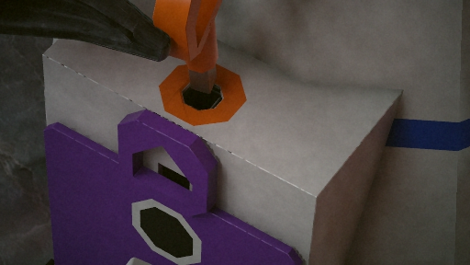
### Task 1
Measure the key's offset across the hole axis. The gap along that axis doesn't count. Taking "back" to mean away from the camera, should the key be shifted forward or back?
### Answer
forward
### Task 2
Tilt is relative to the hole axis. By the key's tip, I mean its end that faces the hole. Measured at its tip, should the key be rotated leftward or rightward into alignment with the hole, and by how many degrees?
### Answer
Leftward, 4.0°
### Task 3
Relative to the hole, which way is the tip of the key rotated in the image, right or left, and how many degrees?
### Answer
Right, 4.0 degrees
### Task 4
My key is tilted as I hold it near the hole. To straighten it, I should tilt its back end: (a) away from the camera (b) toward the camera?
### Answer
a
